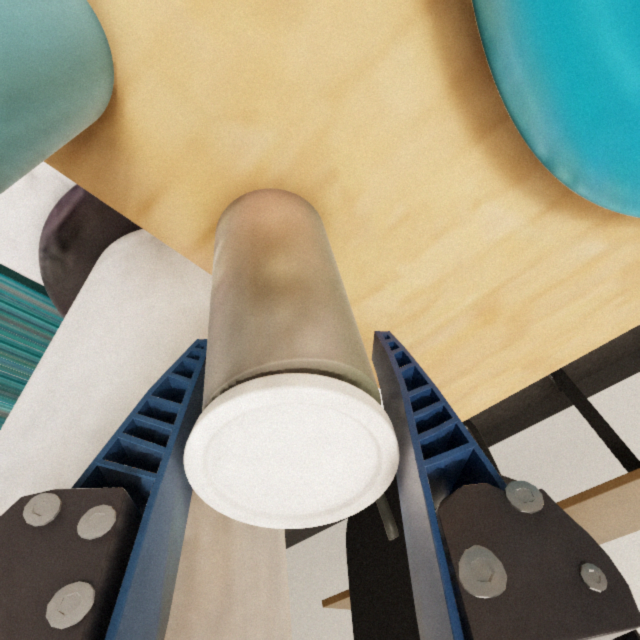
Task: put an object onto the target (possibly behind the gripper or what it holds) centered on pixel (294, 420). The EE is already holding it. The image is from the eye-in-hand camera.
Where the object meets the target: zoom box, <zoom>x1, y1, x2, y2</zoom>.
<zoom>150, 330, 450, 630</zoom>
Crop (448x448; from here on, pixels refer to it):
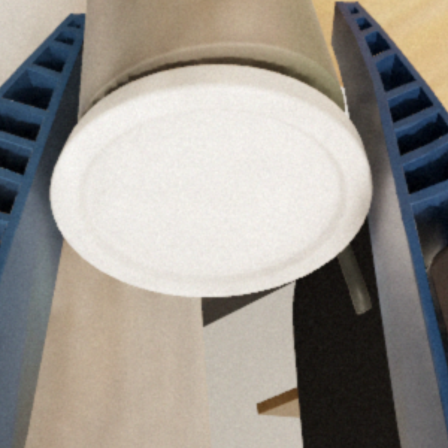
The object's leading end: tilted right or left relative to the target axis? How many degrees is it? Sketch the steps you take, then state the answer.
Leading end at (214, 178)
10 mm back along its center line: (213, 244)
If it were straight, that would be at (223, 250)
The difference has a component of 9.1 px left
At about 8.04 px/mm, that's 9.1 / 8.04 = 1.1 mm
Its tail end leans asin(1.1 / 10) = 6° that way, so its leading end points right
So: 6° right
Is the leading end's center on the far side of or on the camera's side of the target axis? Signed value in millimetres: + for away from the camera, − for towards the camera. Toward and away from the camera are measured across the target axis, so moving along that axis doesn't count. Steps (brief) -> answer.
Leading end at (214, 178), target at (216, 135)
Gap along the axis ≈ 5.6 mm
Pushed straight on, it lands at (210, 143)
Its miss has a component of 7.9 px away from the camera
Scale that way ≈ 3.87 px/mm
Offset = 7.9 / 3.87 = 2.0 mm
So: 2.0
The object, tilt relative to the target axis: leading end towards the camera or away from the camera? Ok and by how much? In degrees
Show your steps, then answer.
Leading end at (214, 178)
10 mm back along its center line: (213, 244)
If it were straight, that would be at (223, 250)
The difference has a component of 6.2 px towards the camera
At about 3.48 px/mm, that's 6.2 / 3.48 = 1.8 mm
Its tail end leans asin(1.8 / 10) = 10° that way, so its leading end points away from the camera
So: 10° away
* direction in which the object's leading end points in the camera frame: [-0.04, -0.52, 0.85]
